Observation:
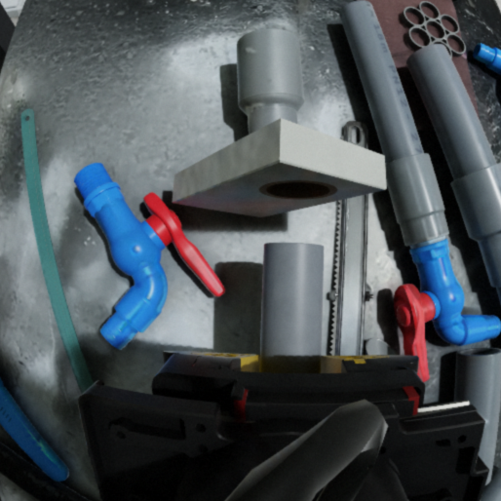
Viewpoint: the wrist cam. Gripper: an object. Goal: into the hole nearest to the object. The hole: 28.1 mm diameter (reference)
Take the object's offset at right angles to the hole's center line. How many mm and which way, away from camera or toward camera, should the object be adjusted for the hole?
13 mm toward the camera.

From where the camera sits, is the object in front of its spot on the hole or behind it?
behind

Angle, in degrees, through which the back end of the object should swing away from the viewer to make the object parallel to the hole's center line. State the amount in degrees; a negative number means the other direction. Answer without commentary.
-1

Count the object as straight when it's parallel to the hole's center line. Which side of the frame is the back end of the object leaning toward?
Left

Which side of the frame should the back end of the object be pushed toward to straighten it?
Right

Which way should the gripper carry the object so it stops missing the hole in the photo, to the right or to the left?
It should carry it to the right.

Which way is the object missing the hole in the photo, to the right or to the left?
It's missing it to the left.

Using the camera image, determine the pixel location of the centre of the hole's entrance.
[298, 190]

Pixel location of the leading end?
[294, 245]

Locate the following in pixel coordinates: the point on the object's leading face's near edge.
[293, 242]

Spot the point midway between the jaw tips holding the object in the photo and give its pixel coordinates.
[289, 368]

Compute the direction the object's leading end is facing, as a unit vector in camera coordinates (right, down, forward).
[0.03, -0.96, 0.28]

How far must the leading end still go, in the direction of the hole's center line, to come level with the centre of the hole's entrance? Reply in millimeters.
23 mm

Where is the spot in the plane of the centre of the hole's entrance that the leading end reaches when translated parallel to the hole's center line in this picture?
[294, 197]

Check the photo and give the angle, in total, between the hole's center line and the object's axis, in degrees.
2
